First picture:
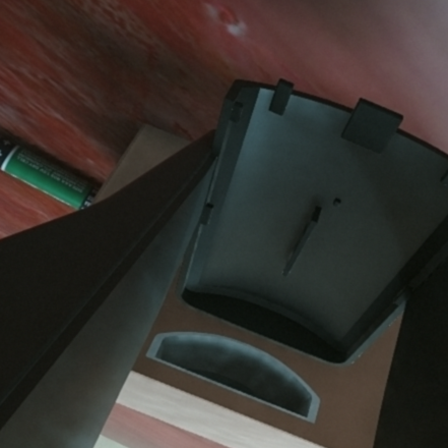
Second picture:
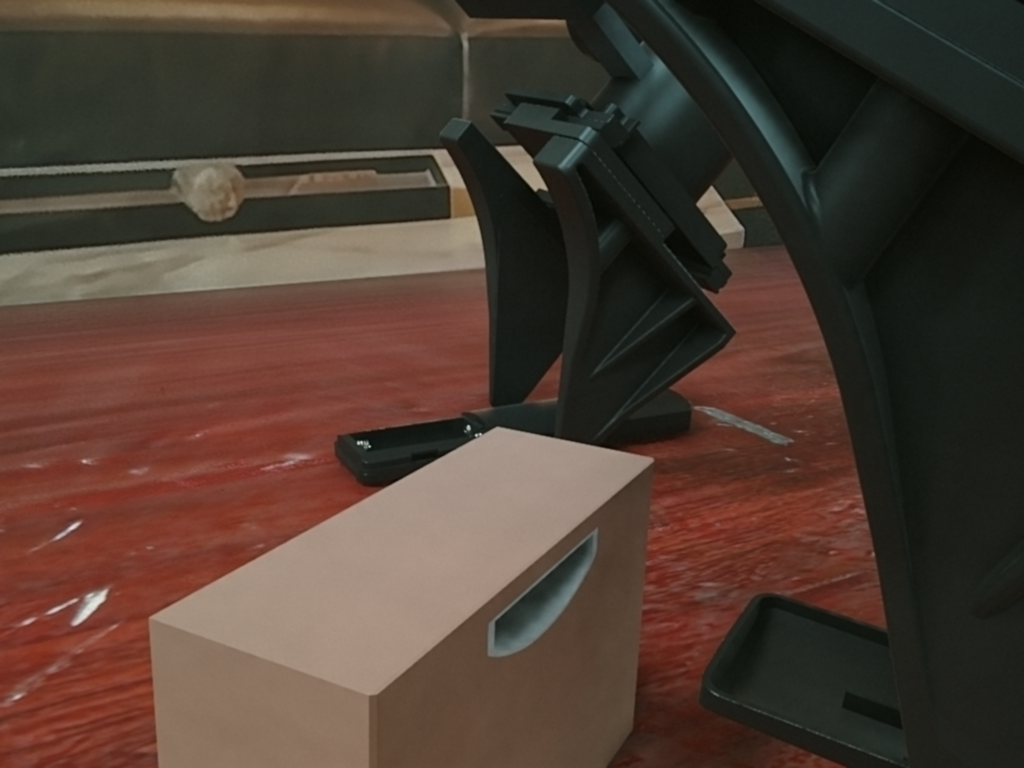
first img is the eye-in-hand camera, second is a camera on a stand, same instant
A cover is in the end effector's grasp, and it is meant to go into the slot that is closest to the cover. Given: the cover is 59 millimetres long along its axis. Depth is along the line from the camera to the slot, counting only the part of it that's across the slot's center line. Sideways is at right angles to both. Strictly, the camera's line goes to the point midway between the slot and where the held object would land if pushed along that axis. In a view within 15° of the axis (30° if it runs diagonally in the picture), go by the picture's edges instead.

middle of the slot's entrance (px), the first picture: [238, 366]
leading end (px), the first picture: [264, 320]
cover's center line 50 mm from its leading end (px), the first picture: [352, 165]
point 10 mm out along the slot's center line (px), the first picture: [246, 354]
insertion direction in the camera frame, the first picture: [-0.25, 0.57, 0.78]
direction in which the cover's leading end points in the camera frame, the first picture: [-0.29, 0.63, 0.73]
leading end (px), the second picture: [723, 651]
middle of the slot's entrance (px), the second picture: [547, 600]
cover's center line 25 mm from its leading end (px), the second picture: [884, 710]
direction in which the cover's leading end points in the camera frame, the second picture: [-0.88, -0.24, 0.42]
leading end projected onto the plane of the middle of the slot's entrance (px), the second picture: [548, 602]
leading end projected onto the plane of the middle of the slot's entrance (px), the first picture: [238, 364]
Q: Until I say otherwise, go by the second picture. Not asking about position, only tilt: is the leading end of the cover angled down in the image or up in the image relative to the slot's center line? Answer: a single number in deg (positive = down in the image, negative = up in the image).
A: -5
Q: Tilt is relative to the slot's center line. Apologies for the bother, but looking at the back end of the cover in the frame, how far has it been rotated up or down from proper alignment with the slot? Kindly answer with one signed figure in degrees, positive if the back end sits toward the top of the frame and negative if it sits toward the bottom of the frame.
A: -5°
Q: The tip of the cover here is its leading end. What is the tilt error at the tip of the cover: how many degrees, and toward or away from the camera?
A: 2° toward the camera
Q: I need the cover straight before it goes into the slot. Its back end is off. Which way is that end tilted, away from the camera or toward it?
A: Away from the camera.
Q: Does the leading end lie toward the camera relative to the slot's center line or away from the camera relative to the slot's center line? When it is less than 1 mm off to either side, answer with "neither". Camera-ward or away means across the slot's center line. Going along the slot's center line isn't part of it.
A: neither
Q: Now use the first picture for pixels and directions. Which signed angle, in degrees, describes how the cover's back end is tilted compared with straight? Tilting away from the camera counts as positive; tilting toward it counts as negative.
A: +5°
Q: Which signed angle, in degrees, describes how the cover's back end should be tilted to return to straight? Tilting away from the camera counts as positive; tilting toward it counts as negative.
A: -5°
